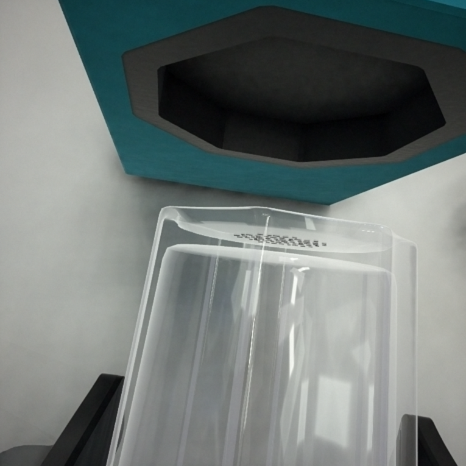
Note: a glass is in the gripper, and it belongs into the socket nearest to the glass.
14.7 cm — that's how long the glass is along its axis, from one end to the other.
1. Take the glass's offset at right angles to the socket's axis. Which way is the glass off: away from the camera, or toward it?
away
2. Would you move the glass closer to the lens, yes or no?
Yes
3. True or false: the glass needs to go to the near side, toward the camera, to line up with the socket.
True
